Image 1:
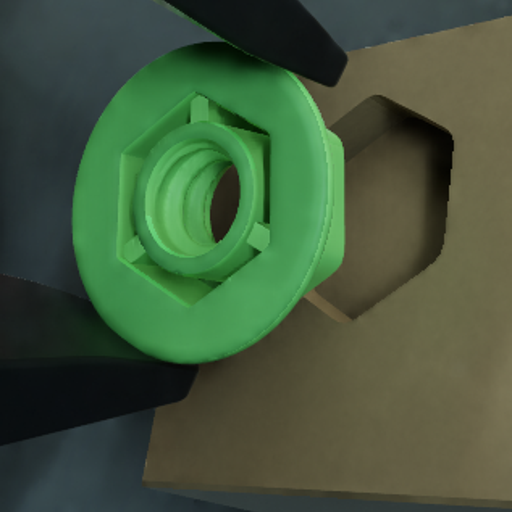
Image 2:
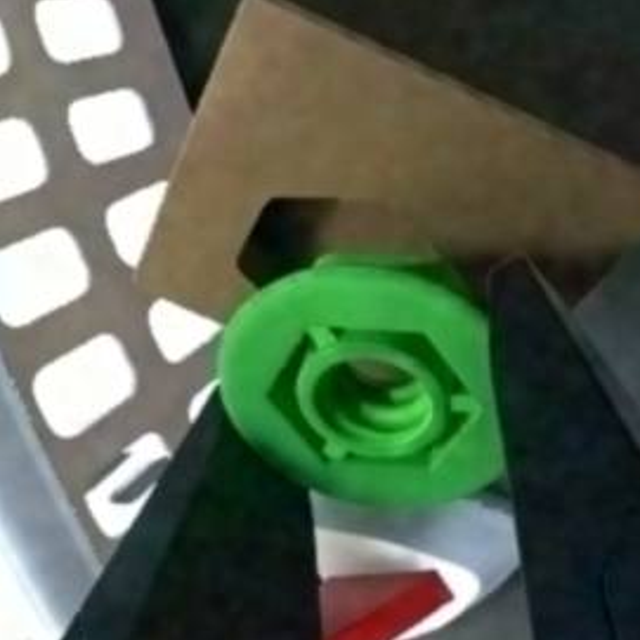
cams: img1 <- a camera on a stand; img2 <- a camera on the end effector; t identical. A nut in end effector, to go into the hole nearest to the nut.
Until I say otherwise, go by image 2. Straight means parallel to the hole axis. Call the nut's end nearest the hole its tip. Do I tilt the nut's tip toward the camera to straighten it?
Yes.

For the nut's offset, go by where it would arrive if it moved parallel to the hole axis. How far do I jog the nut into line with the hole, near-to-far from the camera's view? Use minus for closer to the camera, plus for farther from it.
+1 mm

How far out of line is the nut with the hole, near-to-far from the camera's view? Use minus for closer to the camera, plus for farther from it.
-1 mm

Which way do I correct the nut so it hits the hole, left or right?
left

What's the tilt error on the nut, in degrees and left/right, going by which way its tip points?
4° right

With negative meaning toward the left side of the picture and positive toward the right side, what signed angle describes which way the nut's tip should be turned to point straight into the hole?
-4°
